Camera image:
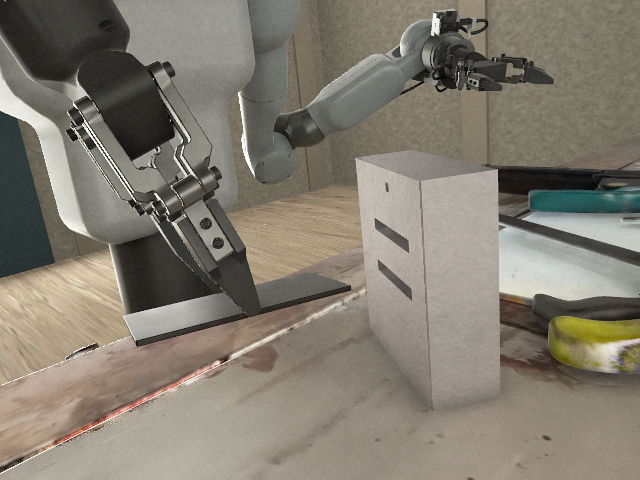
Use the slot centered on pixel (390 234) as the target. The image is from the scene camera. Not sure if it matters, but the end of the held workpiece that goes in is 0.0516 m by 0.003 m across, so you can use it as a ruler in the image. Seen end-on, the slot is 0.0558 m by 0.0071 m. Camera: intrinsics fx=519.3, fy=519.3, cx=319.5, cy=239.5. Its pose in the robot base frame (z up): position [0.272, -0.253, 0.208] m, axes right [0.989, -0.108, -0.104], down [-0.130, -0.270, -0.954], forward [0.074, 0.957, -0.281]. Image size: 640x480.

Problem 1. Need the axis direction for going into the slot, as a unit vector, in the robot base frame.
[0.99, 0.11, 0.00]
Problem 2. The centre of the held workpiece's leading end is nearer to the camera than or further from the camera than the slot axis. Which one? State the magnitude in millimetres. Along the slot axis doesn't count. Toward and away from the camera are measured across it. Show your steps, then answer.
Leading end at (329, 280), slot at (390, 234)
Gap along the axis ≈ 36.8 mm
Pushed straight in, it lands at (390, 269)
Its miss has a component of 6.3 px further from the camera
Scale that way ≈ 0.53 px/mm
Offset = 6.3 / 0.53 = 11.9 mm
Answer: Further, 11.9 mm
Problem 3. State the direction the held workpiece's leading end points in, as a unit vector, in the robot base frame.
[0.93, 0.36, -0.04]
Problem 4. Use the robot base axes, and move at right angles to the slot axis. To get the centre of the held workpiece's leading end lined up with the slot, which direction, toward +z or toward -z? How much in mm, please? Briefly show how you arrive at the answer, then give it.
Move toward the bottom of the picture ≈ -20.1 mm, along [0.04, -0.33, -0.94]
Move further from the camera ≈ -11.8 mm, along [-0.10, 0.94, -0.33]
z: -20.1 × -0.94 + -11.8 × -0.33 = 22.8 mm
Answer: +z, 22.8 mm
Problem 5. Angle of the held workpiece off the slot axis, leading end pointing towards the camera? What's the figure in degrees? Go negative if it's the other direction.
-15
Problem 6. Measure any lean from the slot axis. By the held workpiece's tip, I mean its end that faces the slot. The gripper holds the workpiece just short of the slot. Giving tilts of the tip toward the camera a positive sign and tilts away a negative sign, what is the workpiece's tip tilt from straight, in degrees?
-15°
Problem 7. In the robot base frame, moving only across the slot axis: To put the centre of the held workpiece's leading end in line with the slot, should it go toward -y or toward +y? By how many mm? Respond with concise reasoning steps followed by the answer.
Move toward the bottom of the picture ≈ -20.1 mm, along [0.04, -0.33, -0.94]
Move further from the camera ≈ -11.8 mm, along [-0.10, 0.94, -0.33]
y: -20.1 × -0.33 + -11.8 × 0.94 = -4.5 mm
Answer: -y, 4.5 mm
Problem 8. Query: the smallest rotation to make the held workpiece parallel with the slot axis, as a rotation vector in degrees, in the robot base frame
[0, -2, -15]
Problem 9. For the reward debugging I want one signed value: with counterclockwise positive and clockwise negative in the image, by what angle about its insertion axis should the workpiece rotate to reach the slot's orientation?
-7°
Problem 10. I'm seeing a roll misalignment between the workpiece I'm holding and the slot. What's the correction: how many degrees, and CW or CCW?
7° CW
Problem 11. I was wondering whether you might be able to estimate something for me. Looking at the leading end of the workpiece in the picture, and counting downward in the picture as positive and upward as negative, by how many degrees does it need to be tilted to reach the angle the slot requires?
+3°
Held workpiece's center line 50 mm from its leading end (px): (246, 300)
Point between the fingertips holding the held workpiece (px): (240, 304)
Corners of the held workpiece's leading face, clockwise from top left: (309, 271), (351, 285), (352, 290), (310, 276)
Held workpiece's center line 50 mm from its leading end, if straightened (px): (242, 295)
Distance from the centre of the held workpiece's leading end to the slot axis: 23.3 mm
